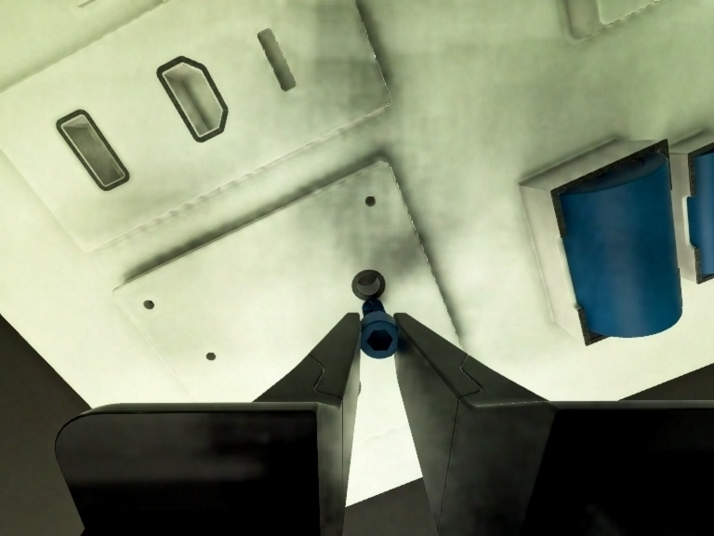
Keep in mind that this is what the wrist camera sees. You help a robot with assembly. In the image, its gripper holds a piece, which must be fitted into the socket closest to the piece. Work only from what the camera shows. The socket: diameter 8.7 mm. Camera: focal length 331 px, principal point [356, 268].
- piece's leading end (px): [372, 308]
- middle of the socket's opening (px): [368, 285]
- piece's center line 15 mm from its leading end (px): [375, 322]
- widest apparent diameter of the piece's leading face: 22 px
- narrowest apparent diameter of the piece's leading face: 20 px
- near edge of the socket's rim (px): [365, 275]
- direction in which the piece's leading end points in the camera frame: [-0.02, -0.21, 0.98]
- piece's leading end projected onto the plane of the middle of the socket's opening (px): [371, 305]

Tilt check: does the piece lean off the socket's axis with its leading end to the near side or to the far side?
far side

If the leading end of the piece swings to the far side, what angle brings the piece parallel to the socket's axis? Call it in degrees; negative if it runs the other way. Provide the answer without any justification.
-8

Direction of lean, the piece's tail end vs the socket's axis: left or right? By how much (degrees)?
1° left

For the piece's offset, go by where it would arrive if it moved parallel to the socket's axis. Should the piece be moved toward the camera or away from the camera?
toward the camera

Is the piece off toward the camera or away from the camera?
away from the camera
